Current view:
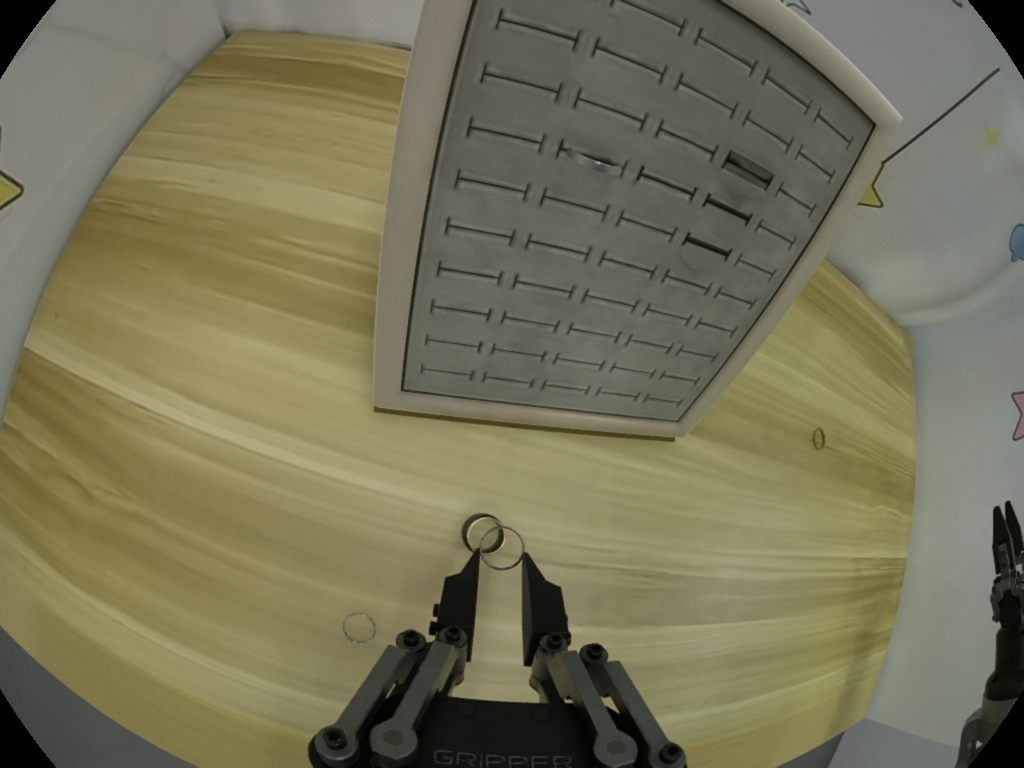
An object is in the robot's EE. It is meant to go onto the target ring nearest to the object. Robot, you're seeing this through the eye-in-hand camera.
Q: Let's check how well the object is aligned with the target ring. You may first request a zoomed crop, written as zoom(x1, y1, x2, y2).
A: zoom(450, 510, 550, 610)
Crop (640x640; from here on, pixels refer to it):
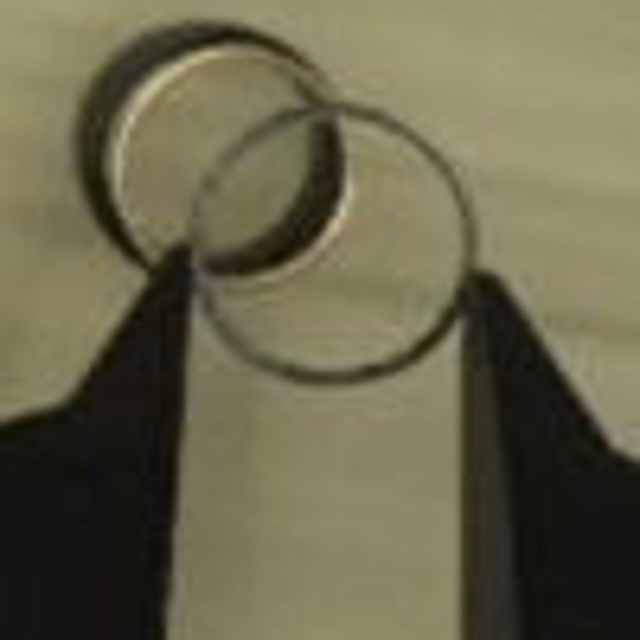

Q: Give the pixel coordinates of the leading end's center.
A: (332, 243)

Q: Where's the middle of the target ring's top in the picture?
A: (238, 171)

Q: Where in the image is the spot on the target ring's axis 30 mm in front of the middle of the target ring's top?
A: (329, 234)

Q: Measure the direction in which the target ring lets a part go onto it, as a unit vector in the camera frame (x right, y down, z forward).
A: [-0.28, 0.20, 0.94]

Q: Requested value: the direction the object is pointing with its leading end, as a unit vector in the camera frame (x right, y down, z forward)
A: [-0.07, 0.30, 0.95]

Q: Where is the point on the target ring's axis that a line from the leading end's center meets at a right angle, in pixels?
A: (336, 239)

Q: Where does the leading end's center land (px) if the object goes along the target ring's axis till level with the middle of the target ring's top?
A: (235, 174)

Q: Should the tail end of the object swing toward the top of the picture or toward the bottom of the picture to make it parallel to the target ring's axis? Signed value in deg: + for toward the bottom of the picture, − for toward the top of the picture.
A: +6
